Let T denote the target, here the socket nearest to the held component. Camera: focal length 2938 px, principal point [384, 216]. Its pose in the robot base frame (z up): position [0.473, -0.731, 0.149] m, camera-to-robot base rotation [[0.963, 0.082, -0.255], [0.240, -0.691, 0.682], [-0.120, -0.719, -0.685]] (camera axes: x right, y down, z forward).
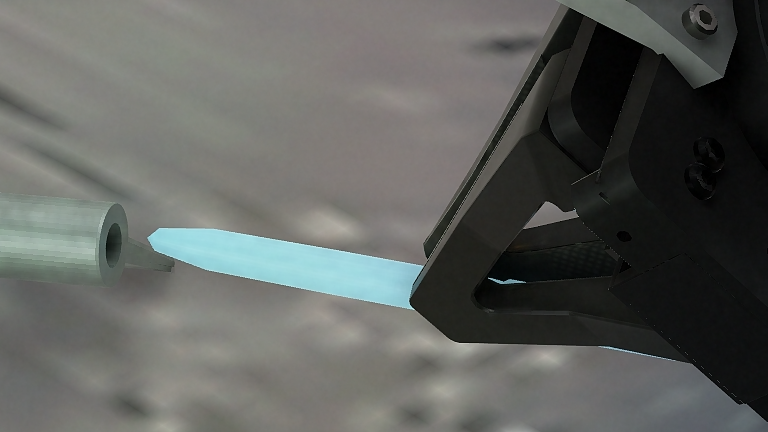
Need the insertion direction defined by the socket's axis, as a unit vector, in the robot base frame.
[-1.00, 0.00, 0.00]
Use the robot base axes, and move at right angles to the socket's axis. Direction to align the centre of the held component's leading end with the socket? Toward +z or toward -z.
+z
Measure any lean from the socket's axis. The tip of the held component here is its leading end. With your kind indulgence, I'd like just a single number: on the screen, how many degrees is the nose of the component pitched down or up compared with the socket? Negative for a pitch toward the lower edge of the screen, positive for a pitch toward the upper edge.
+5.1°
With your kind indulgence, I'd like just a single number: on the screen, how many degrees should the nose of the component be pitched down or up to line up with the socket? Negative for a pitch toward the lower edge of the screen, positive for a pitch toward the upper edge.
-5.1°
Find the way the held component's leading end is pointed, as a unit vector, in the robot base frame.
[-1.00, 0.06, 0.07]
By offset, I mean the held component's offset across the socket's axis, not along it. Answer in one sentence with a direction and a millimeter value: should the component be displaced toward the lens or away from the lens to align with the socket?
It should be displaced 3.9 mm toward the lens.
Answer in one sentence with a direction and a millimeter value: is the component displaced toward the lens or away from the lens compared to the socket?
It is displaced 3.9 mm away from the lens.
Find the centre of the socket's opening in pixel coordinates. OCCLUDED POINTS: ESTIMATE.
[113, 245]
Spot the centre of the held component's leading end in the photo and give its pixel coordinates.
[147, 237]
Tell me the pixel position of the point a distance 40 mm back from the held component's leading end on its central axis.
[344, 274]
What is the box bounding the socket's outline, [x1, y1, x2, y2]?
[105, 223, 121, 267]
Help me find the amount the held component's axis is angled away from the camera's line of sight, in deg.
71.4°
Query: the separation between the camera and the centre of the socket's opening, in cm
56.7 cm
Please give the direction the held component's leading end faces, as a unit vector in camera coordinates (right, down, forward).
[-0.95, -0.17, 0.24]
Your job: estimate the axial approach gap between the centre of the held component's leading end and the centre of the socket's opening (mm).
5.3 mm
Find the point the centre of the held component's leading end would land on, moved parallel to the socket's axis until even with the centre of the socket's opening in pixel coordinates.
[121, 235]
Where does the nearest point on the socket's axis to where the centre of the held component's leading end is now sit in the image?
[139, 247]
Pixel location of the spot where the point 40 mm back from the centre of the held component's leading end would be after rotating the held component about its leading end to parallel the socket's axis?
[346, 255]
